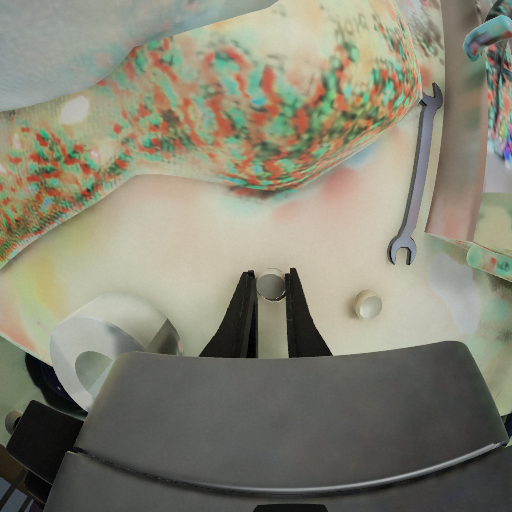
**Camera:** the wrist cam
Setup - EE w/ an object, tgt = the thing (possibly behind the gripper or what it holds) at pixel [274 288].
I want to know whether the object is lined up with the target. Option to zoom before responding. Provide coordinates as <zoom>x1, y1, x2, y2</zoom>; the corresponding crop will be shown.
<zoom>220, 240, 320, 340</zoom>
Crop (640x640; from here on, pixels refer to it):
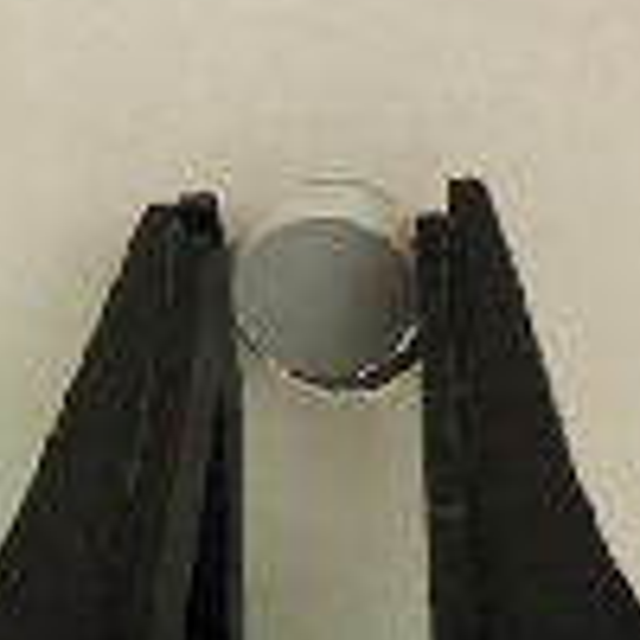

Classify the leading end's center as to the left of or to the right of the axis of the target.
left

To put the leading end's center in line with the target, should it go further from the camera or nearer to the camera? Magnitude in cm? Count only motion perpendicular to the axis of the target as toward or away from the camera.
0.53 cm further

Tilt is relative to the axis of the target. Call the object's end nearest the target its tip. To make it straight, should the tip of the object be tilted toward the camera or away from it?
The tip should be tilted 11° away from the camera.
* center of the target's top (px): (350, 312)
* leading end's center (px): (327, 270)
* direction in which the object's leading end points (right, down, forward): [0.09, -0.40, 0.91]
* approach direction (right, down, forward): [-0.01, -0.19, 0.98]
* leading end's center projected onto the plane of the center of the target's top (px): (323, 254)
